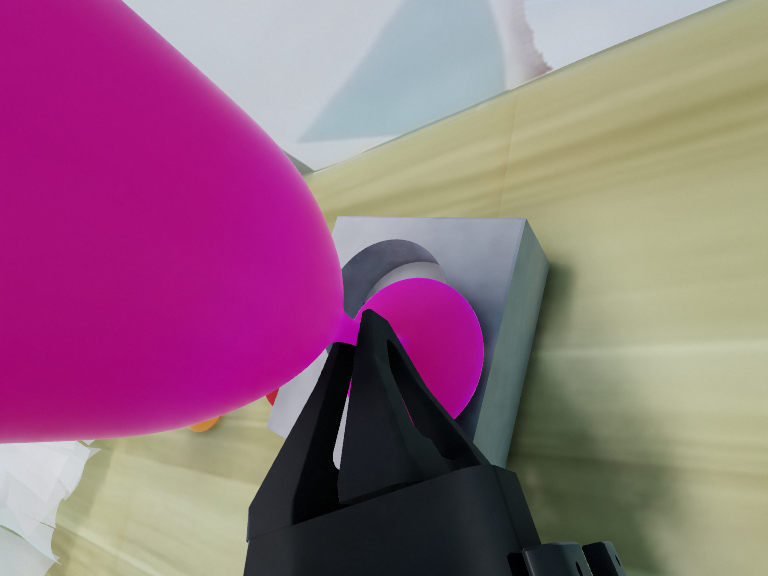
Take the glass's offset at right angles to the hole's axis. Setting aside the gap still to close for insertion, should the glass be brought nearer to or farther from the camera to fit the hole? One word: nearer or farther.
farther
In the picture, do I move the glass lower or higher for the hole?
Move it higher in the picture.
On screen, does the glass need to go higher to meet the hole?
Yes
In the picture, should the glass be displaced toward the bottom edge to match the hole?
No
